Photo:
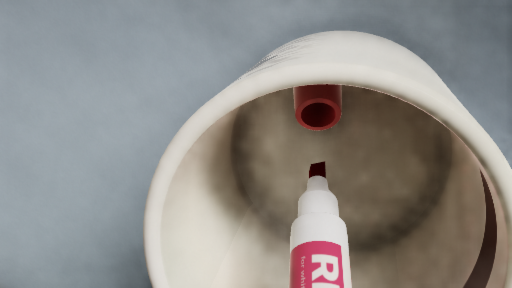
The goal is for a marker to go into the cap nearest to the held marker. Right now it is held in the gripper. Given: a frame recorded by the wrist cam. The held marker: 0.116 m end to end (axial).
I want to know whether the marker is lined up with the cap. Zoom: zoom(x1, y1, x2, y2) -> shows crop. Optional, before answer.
zoom(240, 70, 440, 270)
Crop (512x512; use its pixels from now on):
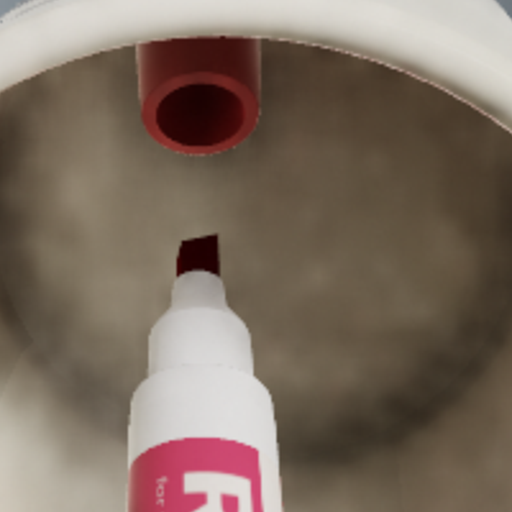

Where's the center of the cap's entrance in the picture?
(200, 115)

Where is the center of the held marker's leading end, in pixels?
(201, 241)

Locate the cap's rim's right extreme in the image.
(245, 113)

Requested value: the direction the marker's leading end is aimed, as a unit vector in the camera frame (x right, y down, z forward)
[0.06, -0.72, 0.70]

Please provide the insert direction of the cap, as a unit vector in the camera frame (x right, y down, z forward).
[0.06, -0.74, 0.67]

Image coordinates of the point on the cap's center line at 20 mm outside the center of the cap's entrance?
(204, 225)

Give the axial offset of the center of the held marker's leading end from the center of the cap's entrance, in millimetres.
24.3 mm

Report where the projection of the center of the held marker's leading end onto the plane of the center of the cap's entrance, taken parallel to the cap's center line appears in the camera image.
(196, 106)

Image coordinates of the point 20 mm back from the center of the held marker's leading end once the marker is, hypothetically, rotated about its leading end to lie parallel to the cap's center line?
(206, 375)

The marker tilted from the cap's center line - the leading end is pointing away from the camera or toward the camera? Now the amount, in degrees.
Away, 2°

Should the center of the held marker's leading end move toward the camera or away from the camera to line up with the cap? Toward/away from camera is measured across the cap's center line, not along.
Away

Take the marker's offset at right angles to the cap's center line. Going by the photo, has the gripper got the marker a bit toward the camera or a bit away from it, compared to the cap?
A bit toward the camera, 1.8 mm.

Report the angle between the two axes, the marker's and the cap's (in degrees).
2°
